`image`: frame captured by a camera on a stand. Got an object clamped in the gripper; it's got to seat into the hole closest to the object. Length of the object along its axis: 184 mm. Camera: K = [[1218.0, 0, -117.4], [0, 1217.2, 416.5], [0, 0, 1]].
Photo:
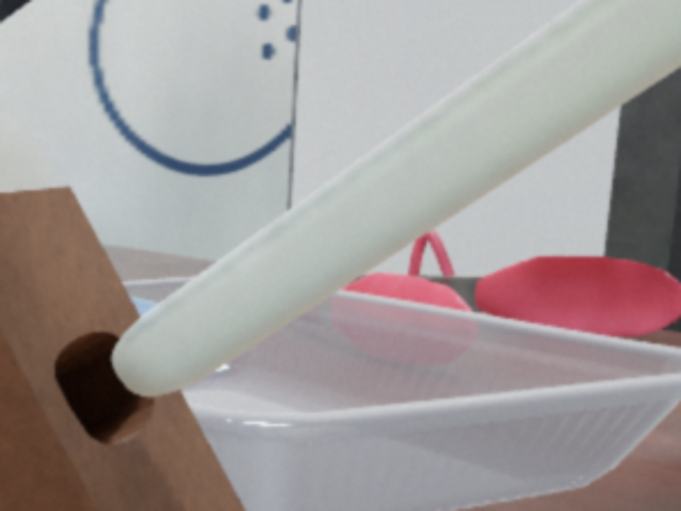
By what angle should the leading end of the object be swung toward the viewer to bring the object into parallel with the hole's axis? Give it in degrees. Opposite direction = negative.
3.0
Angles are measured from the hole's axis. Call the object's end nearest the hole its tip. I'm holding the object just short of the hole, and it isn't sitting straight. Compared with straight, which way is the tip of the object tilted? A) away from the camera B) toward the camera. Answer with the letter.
A
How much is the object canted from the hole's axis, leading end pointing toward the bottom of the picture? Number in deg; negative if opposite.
6.5
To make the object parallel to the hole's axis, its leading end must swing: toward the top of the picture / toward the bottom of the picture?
up
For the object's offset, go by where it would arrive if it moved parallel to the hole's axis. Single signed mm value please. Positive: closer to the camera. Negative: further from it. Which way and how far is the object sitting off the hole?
1.9
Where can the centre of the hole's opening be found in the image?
(107, 386)
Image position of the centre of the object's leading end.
(128, 377)
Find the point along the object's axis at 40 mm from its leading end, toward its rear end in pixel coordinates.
(512, 109)
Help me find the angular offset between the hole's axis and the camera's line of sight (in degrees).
67.1°
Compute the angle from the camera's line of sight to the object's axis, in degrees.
65.3°
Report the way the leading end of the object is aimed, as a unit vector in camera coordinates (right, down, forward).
[-0.64, 0.51, 0.57]
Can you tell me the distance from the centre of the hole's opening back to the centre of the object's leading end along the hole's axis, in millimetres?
3.1 mm
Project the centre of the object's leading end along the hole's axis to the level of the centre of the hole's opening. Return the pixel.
(102, 391)
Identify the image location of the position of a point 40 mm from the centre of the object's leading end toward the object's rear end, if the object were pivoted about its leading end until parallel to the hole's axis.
(546, 157)
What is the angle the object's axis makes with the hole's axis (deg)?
7.2°
